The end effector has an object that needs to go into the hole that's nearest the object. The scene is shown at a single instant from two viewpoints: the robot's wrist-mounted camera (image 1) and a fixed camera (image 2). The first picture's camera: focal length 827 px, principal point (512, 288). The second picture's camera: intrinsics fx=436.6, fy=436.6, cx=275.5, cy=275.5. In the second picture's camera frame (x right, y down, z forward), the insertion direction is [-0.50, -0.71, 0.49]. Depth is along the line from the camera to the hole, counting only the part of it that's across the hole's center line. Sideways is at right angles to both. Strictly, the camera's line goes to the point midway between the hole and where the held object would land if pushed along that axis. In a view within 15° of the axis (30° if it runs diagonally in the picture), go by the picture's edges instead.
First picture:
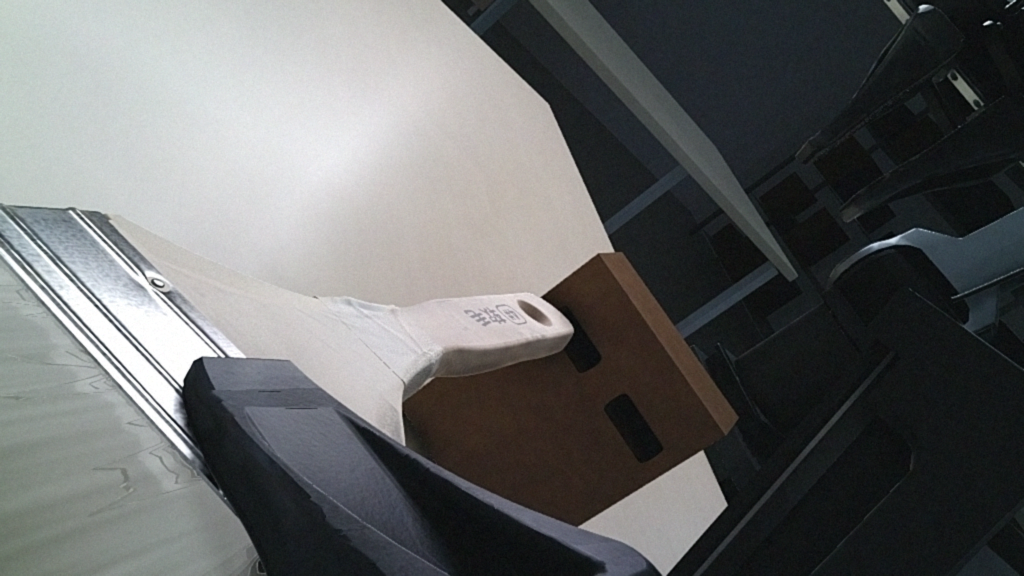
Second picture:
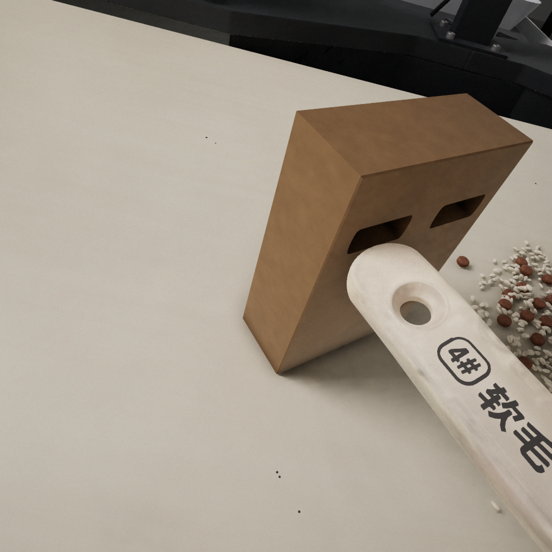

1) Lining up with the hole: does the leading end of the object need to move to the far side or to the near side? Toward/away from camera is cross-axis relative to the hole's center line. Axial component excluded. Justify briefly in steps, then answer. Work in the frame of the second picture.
The second picture: leading end at (365, 255), hole at (380, 234)
The first picture: leading end at (551, 320), hole at (573, 339)
Let g be the gap along the axis, d the offset away from the second picture's camera, and s the offset to the right in the second picture
s ≈ -7.5 mm
In the second picture it looks 1.9 mm out along the axis: 0.9 g + 0.43 d + 0.01 s = 1.9
In the first picture it looks -9.1 mm across the axis (down is positive): 0.89 d + 0.45 s = -9.1
Solving: g = 5.3 mm, d = -6.4 mm
Answer: Far side
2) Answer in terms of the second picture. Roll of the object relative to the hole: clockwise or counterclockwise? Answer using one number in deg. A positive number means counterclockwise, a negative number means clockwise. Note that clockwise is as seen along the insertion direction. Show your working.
Across its leading end, its midline runs from (348, 264) to (382, 246)
Matched to the hole, that would run from (350, 260) to (381, 250)
So it's rolled about 17° counterclockwise
Answer: 17
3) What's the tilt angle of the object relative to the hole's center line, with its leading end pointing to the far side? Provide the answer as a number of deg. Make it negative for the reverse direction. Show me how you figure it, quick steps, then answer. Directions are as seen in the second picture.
If it were straight, the object would be seen about 66° from end-on
It's seen about 64° from end-on
Its tail end leans 66 - 64 = 2° to the near side, so its leading end points to the far side
Answer: 2
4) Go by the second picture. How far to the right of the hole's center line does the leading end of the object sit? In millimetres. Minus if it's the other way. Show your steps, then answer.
Leading end at (365, 255), hole at (380, 234)
Gap along the axis ≈ 5.2 mm
Pushed straight in, it lands at (355, 243)
Its miss has a component of 24.4 px left
Scale that way ≈ 3.24 px/mm
Offset = 24.4 / 3.24 = 7.5 mm
Answer: -7.5
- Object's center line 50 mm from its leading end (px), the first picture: (494, 331)
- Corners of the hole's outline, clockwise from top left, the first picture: (543, 319), (565, 303), (603, 359), (580, 375)
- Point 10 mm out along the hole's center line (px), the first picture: (563, 342)
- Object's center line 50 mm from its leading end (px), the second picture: (485, 394)
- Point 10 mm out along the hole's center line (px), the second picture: (400, 256)
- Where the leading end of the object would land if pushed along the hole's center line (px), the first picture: (556, 319)
